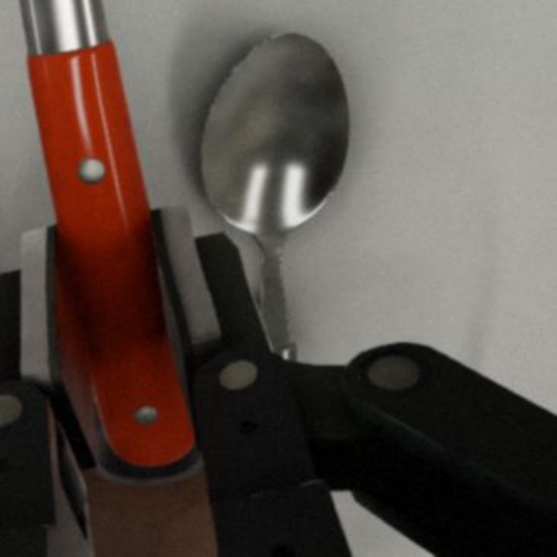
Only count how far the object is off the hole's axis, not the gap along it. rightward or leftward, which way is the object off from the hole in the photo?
rightward

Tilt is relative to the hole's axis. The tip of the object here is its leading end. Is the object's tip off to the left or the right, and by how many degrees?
The right, 11°

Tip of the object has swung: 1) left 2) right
2

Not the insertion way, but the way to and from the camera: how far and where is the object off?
10.3 mm too close to the camera

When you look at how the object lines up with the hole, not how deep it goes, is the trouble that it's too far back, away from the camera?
No

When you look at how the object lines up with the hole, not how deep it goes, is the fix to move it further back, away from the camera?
Yes

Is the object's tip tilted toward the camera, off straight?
Yes.

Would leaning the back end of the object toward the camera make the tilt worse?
No

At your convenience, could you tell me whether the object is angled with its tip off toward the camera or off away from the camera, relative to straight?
Toward
